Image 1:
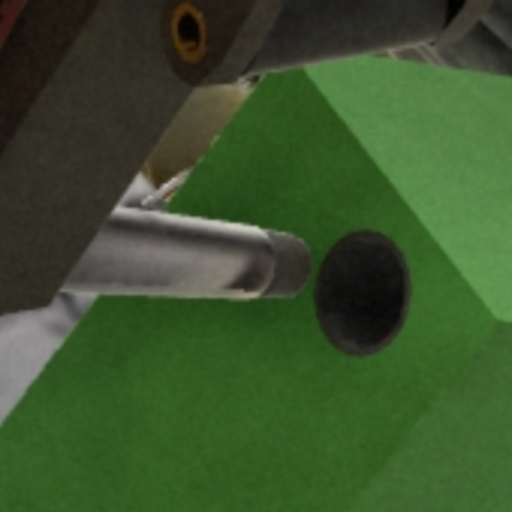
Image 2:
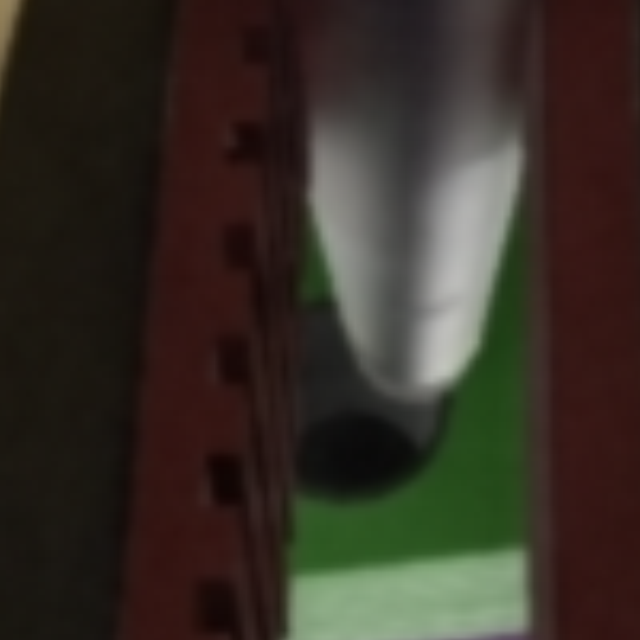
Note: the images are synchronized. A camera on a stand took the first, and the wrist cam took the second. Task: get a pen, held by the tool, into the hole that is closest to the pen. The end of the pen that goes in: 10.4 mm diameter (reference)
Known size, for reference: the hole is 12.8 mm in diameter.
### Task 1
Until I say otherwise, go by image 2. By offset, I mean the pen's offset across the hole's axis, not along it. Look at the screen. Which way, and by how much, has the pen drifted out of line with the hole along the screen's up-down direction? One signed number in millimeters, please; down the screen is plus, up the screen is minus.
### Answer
-1.8 mm

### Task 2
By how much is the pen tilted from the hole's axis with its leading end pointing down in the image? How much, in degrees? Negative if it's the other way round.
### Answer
1
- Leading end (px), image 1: x=291, y=266
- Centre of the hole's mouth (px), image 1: x=362, y=293
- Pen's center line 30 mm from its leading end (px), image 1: x=116, y=250
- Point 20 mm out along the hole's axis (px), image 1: x=249, y=279
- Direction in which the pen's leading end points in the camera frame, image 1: [0.65, 0.03, 0.76]
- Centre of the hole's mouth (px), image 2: x=344, y=398
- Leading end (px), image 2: x=413, y=348
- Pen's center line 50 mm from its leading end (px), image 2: x=410, y=85
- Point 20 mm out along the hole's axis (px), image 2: x=337, y=333
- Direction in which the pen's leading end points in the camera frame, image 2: [-0.04, 0.26, 0.96]
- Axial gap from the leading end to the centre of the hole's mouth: 7.8 mm
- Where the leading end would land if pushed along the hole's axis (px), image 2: x=412, y=373
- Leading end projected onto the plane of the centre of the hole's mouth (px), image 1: x=335, y=271
